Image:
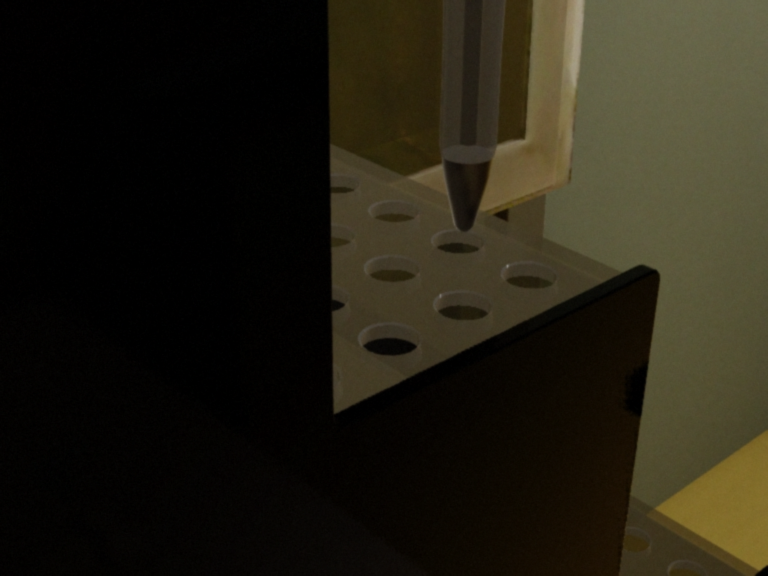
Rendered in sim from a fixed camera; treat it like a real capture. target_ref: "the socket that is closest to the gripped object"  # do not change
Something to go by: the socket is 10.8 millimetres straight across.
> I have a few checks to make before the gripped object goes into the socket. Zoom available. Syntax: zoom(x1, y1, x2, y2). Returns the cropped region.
zoom(210, 50, 580, 420)
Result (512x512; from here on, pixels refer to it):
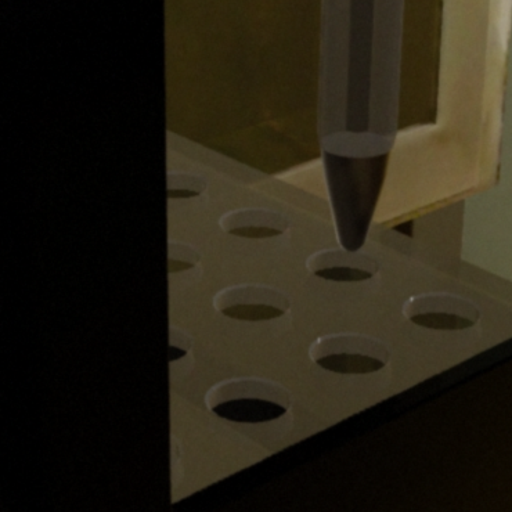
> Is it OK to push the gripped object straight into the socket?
Yes. It's lined up and straight, so guide it straight in.
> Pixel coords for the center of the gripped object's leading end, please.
[351, 248]
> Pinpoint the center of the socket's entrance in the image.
[350, 353]
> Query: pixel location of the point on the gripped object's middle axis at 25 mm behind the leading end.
[359, 71]
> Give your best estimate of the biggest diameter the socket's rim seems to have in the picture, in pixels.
78 px
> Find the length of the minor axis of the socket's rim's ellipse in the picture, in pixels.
39 px
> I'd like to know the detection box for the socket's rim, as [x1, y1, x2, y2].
[312, 334, 389, 373]
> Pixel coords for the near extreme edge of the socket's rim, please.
[350, 373]
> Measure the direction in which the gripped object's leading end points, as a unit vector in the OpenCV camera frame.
[-0.01, 0.89, 0.46]
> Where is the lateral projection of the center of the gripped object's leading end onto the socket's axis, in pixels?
[354, 249]
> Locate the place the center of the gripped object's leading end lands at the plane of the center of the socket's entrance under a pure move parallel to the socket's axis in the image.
[348, 351]
